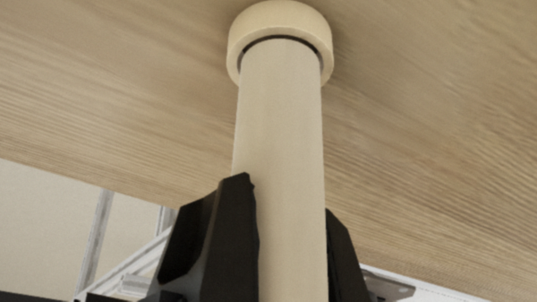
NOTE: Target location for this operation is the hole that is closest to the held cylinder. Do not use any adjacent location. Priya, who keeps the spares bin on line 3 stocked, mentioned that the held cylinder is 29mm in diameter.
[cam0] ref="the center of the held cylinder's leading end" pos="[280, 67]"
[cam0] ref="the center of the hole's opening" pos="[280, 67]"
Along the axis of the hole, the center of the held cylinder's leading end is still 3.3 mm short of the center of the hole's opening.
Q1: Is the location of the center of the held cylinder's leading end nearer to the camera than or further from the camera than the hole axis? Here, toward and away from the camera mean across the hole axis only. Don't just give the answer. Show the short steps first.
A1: Leading end at [280, 67], hole at [280, 67]
Gap along the axis ≈ 3.3 mm
Pushed straight in, it lands at [280, 60]
Its miss has a component of 6.8 px nearer to the camera
Scale that way ≈ 1.85 px/mm
Offset = 6.8 / 1.85 = 3.7 mm
Answer: nearer

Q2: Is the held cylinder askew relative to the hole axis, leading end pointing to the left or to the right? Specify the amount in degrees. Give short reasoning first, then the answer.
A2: Leading end at [280, 67]
50 mm back along its center line: [277, 187]
If it were straight, that would be at [279, 187]
The difference has a component of 2.3 px to the left
At about 3.24 px/mm, that's 2.3 / 3.24 = 0.7 mm
Its back end leans asin(0.7 / 50) = 1° that way, so its leading end points to the right
Answer: right, 1°
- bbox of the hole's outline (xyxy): [237, 35, 322, 94]
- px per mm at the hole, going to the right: 2.6
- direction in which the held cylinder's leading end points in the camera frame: [0.02, -0.83, 0.56]
